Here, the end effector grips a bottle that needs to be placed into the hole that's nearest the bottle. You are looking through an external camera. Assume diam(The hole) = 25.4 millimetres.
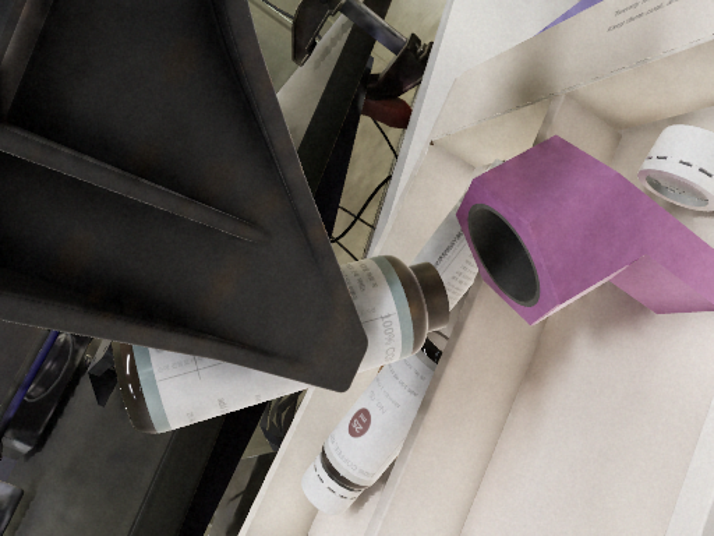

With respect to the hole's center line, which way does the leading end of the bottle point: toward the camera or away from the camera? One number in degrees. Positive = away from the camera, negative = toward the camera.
+6
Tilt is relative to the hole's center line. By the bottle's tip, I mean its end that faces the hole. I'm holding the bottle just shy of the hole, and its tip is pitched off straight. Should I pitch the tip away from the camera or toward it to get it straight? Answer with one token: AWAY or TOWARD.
TOWARD
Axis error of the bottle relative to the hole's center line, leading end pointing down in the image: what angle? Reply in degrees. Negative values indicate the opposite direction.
+13
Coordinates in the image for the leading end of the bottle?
(433, 294)
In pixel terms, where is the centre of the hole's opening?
(501, 255)
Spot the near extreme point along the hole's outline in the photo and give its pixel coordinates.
(521, 244)
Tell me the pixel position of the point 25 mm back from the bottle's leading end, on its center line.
(332, 323)
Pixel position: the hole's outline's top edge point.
(475, 210)
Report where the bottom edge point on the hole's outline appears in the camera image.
(529, 301)
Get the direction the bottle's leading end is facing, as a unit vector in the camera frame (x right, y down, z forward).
[0.93, -0.24, 0.26]
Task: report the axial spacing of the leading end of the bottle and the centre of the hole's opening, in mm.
19.8
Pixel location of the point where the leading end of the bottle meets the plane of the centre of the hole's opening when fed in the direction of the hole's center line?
(503, 255)
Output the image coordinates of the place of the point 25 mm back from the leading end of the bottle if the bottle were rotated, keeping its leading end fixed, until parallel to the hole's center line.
(340, 347)
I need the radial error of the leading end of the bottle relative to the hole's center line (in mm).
0.8
